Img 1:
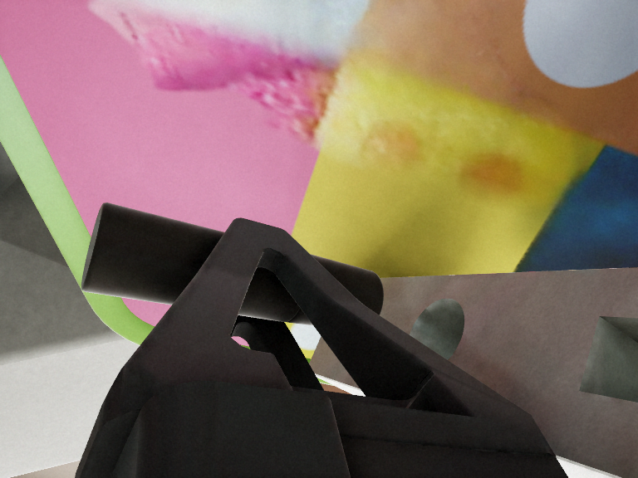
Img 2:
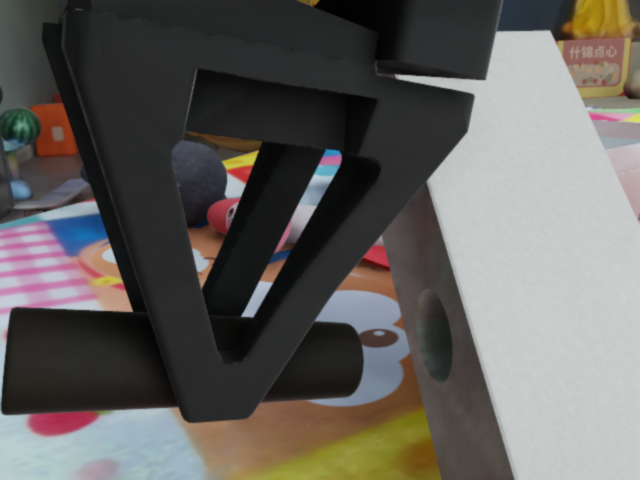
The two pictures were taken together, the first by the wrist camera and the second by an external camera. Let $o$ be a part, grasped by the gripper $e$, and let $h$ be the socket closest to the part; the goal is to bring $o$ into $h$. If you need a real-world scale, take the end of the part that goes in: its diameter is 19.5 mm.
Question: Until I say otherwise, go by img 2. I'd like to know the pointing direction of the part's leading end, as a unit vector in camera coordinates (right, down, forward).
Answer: [0.90, 0.08, 0.42]
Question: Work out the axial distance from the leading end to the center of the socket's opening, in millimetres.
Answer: 23.6 mm
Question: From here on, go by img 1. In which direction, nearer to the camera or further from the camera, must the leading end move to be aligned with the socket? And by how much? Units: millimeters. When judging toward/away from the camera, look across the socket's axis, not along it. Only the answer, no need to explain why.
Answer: nearer, 3.2 mm
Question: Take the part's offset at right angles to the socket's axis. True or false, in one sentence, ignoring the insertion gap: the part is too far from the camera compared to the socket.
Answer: True, it is too far from the camera.
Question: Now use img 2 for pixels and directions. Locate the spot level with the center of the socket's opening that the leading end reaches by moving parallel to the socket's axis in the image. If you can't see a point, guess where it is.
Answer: [437, 347]
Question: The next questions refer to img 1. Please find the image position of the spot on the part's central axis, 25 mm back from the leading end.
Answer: [289, 285]
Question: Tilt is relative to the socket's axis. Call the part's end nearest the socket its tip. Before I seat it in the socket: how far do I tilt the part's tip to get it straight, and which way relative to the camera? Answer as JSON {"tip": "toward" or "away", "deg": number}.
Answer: {"tip": "toward", "deg": 6}
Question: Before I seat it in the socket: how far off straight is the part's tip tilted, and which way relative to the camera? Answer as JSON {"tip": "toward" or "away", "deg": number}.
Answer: {"tip": "away", "deg": 6}
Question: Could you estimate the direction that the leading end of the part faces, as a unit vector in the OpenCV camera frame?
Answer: [0.87, 0.22, 0.44]
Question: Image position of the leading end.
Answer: [366, 301]
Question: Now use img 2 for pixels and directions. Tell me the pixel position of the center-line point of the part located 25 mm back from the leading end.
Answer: [249, 360]
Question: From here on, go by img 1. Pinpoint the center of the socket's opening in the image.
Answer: [434, 334]
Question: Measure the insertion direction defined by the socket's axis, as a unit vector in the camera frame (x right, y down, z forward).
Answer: [0.81, 0.48, 0.34]
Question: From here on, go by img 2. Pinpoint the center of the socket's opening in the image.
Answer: [432, 335]
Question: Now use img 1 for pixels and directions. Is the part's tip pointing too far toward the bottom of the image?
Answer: No
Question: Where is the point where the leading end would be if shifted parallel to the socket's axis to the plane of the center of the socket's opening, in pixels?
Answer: [426, 335]
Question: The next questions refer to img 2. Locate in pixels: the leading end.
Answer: [346, 359]
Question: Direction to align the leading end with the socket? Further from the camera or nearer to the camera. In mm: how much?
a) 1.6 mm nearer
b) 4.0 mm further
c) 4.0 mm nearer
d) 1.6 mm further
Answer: d
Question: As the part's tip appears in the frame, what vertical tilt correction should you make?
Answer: Tip tilted up
